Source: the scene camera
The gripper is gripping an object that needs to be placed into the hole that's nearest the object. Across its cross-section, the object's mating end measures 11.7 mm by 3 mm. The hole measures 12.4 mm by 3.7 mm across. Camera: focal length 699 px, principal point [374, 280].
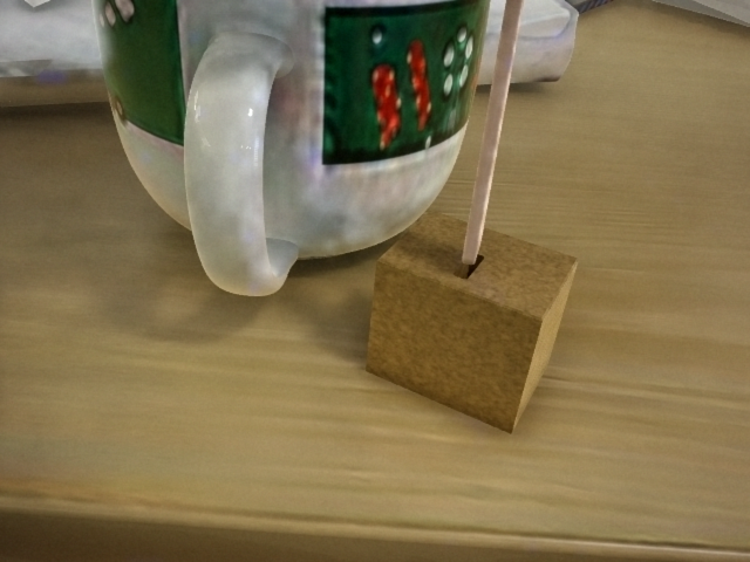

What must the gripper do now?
Twist the object 13° clockwise, as seen from its rear end. Then slide it straight in.

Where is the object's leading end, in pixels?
[470, 256]

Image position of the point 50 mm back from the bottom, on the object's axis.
[507, 46]

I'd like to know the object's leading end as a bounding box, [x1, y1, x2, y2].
[460, 243, 480, 269]

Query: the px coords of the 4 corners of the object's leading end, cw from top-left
[468, 243], [480, 246], [473, 269], [460, 266]

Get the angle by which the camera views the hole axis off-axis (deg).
58°

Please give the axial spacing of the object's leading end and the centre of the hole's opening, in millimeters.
2.7 mm

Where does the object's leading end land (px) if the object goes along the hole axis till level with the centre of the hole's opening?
[468, 265]
